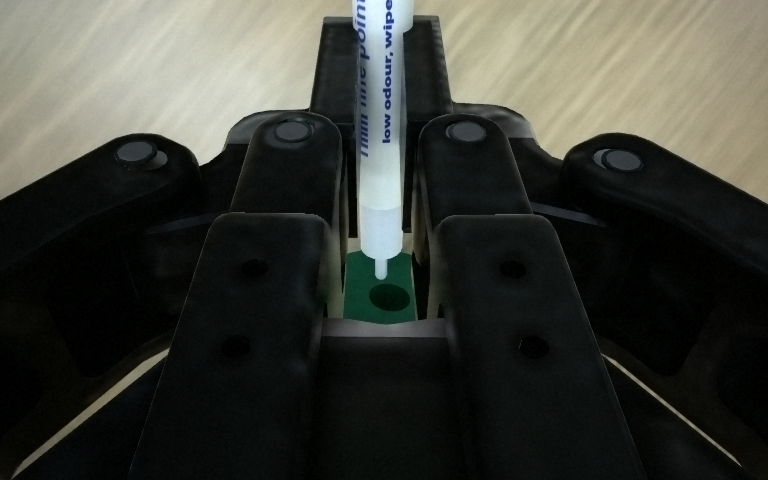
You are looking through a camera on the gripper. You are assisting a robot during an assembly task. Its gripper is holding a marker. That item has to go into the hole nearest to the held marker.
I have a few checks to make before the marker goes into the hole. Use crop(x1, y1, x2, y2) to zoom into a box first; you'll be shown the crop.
crop(300, 150, 470, 320)
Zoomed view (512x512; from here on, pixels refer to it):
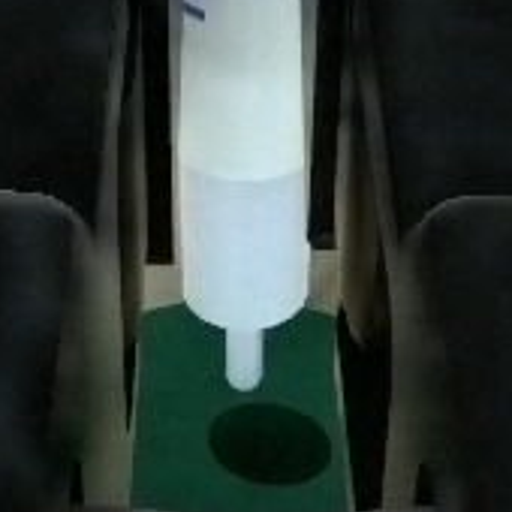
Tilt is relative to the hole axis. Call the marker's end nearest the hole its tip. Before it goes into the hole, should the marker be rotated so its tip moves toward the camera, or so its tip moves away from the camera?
It should be rotated so its tip moves toward the camera.
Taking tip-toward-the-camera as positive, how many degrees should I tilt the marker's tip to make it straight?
6 degrees
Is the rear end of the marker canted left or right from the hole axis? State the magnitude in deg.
Left, 7 deg
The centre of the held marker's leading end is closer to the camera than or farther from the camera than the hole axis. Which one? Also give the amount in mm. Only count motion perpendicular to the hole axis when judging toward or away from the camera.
Farther, 1.3 mm
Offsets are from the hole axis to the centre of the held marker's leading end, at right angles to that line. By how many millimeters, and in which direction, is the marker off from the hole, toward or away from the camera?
1.3 mm away from the camera
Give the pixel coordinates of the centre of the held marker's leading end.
(244, 386)
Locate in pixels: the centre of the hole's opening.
(269, 443)
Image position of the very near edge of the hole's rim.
(262, 484)
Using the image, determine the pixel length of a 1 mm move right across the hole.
12.3
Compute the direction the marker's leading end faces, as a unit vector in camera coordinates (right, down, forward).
[-0.01, 0.76, 0.65]
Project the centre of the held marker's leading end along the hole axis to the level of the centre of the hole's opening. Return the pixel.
(237, 426)
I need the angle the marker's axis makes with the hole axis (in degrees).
9 deg
